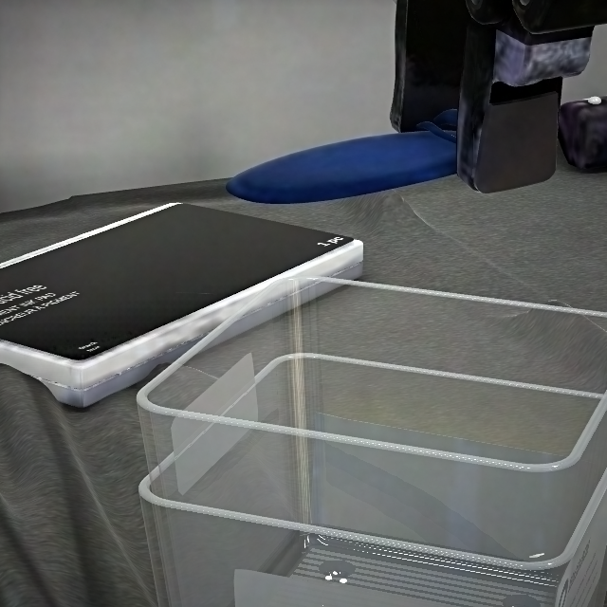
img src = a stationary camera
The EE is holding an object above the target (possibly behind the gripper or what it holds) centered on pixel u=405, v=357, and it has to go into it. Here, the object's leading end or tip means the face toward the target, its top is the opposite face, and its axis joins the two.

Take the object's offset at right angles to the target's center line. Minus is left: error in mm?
-10 mm
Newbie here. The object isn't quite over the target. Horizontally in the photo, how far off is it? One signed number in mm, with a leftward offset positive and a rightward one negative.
+10 mm
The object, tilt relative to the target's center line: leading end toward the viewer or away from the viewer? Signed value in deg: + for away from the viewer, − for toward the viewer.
+10
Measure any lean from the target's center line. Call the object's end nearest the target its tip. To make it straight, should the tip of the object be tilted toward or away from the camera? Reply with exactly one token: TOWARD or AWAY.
TOWARD
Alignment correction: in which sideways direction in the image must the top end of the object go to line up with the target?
Right
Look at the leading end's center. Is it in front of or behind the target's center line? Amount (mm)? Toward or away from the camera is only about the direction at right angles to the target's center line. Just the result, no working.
7 mm in front
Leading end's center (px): (367, 166)
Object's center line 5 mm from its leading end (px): (366, 145)
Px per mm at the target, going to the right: 4.2
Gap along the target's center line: 48 mm
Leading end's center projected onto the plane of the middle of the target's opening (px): (363, 367)
